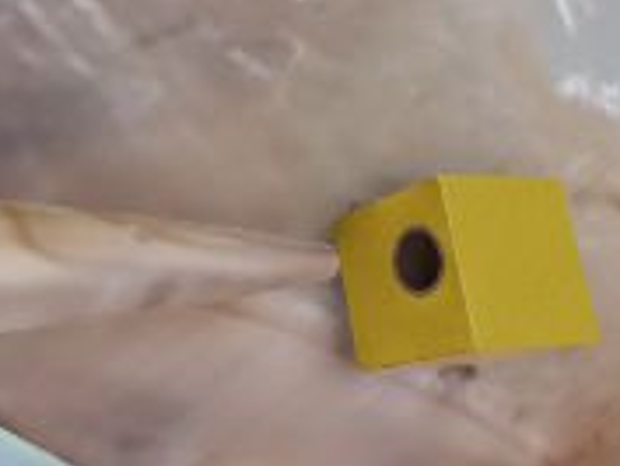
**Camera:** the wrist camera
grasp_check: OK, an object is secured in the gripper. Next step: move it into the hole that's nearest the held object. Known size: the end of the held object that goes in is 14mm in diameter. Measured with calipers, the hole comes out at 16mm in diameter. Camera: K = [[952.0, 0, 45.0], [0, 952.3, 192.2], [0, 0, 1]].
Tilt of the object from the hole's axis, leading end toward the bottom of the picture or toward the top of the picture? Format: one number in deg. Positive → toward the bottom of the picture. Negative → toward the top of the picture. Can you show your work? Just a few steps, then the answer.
Leading end at (334, 262)
50 mm back along its center line: (163, 263)
If it were straight, that would be at (162, 265)
The difference has a component of 1.3 px toward the top of the picture
At about 4.21 px/mm, that's 1.3 / 4.21 = 0.3 mm
Its tail end leans asin(0.3 / 50) = 0° that way
Final answer: 0
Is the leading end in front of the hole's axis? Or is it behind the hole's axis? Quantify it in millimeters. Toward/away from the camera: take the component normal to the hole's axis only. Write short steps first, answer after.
Leading end at (334, 262), hole at (417, 261)
Gap along the axis ≈ 28.9 mm
Pushed straight in, it lands at (422, 260)
Its miss has a component of 4.5 px toward the viewer
Scale that way ≈ 2.71 px/mm
Offset = 4.5 / 2.71 = 1.7 mm
Final answer: In front, 1.7 mm
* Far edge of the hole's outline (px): (396, 261)
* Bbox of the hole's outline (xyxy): [396, 231, 440, 291]
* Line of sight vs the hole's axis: 47°
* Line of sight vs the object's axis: 51°
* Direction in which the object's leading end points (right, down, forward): [0.93, 0.02, 0.37]
